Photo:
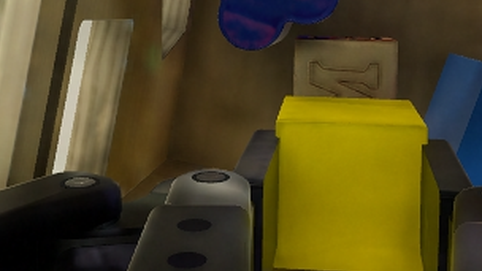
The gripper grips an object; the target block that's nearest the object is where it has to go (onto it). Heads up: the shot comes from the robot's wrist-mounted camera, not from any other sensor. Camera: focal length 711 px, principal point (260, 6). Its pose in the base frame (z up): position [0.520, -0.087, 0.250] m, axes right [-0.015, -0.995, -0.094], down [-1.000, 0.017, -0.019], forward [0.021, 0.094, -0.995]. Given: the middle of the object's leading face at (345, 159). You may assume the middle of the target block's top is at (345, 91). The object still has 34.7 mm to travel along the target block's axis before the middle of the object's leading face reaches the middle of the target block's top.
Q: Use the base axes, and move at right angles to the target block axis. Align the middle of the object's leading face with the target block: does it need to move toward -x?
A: No

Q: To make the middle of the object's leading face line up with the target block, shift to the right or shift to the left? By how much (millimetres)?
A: 0.8 mm right

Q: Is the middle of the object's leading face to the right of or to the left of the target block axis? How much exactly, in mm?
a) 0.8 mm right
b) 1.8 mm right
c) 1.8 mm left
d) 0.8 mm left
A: d

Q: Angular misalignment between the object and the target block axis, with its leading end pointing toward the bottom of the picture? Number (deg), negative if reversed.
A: -4

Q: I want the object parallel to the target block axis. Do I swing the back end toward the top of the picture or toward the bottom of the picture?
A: Up

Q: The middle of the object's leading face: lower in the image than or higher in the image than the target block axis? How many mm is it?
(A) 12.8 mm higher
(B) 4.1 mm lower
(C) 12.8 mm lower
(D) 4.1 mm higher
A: C

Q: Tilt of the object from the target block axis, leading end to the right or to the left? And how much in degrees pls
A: 0°

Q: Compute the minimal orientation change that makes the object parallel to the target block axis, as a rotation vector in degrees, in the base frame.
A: [0, 4, 0]
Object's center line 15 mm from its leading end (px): (347, 177)
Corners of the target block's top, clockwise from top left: (294, 37), (398, 39), (396, 147), (292, 143)
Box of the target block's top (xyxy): [292, 37, 398, 147]
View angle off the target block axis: 6°
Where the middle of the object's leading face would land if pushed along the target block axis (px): (342, 136)
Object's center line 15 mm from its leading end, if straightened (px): (347, 173)
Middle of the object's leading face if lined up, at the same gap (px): (348, 106)
